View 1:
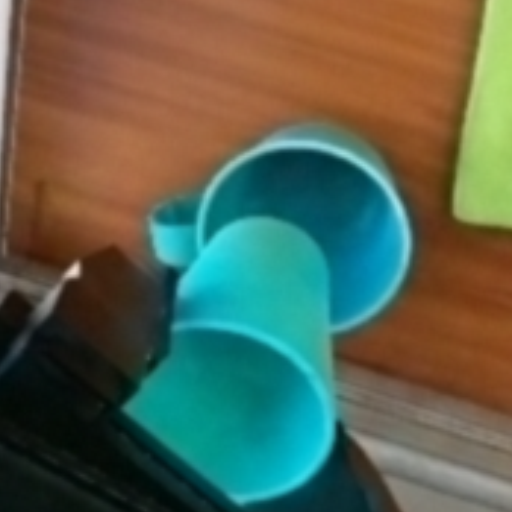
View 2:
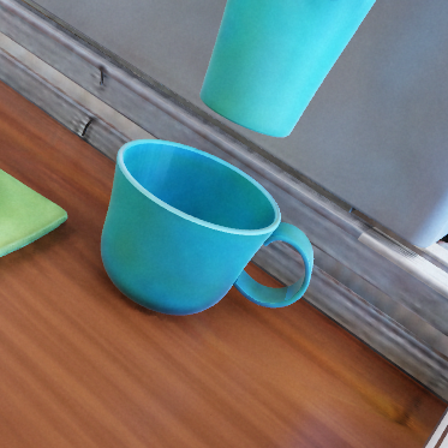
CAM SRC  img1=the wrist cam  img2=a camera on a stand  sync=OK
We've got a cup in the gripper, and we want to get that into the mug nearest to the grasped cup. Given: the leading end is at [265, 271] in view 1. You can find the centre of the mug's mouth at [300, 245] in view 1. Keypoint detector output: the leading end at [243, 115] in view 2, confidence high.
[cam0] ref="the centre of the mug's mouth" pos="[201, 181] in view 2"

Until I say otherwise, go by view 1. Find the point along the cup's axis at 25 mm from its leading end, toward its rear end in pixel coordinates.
[246, 330]
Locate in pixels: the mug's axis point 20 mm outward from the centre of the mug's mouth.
[289, 278]
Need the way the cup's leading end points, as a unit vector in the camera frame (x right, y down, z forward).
[0.19, -0.49, 0.85]
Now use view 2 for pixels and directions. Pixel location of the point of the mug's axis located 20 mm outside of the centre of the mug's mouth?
[225, 128]
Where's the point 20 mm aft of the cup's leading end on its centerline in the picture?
[272, 53]
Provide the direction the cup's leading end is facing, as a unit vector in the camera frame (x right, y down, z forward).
[-0.36, 0.82, 0.44]
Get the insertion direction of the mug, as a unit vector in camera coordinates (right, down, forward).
[-0.36, 0.80, 0.49]
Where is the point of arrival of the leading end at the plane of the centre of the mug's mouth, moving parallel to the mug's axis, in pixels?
[208, 193]
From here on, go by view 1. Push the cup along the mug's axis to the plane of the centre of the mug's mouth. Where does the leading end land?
[283, 225]
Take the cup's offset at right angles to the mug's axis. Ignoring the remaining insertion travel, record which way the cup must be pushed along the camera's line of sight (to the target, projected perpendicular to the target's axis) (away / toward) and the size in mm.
Away, 3.8 mm
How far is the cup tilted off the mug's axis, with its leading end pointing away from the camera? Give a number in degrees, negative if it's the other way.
-3
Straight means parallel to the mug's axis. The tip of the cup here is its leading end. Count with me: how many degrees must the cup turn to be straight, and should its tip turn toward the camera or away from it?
3 degrees, away from the camera.
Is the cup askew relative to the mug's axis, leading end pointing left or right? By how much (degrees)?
Left, 2°
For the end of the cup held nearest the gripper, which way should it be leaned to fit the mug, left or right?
left
